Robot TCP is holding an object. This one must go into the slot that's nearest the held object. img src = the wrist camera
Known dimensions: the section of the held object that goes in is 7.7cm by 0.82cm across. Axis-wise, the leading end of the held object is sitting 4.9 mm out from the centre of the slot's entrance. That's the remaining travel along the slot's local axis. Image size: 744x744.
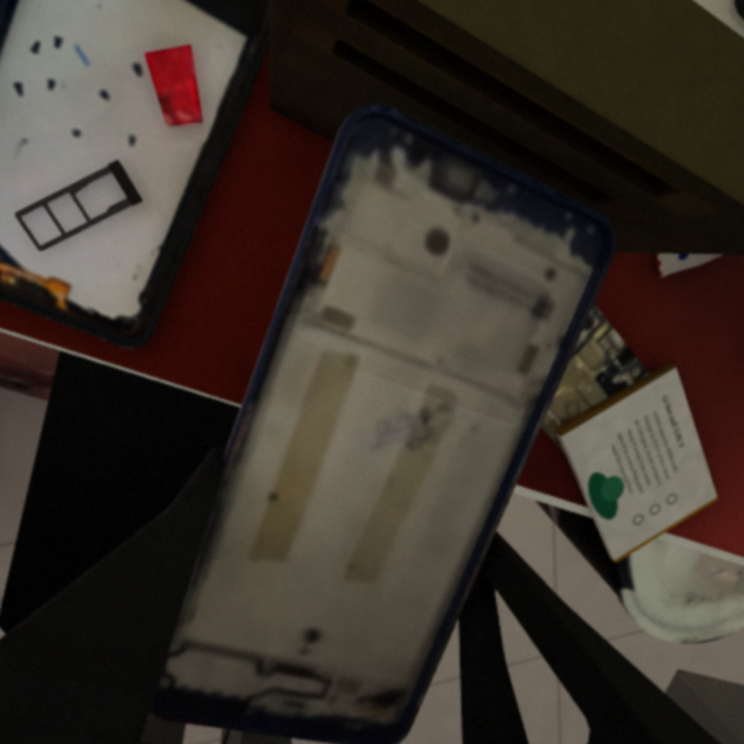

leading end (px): [497, 164]
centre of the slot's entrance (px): [482, 130]
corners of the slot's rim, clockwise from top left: [336, 37], [620, 201], [598, 204], [331, 52]
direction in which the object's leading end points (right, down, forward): [0.36, -0.93, -0.12]
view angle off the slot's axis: 71°
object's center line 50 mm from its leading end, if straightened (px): [412, 350]
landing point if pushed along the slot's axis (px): [506, 144]
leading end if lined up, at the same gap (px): [473, 150]
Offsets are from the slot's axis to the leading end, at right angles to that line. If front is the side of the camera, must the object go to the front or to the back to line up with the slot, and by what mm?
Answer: To the front, 2.1 mm.
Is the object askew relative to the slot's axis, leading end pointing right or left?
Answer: left
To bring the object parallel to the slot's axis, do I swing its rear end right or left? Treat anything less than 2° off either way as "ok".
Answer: left
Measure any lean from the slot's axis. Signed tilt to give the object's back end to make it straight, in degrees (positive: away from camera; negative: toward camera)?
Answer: +2°
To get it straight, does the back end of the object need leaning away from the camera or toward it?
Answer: Away from the camera
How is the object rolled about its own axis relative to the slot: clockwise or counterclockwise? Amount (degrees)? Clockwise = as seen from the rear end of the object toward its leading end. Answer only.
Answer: clockwise, 1°
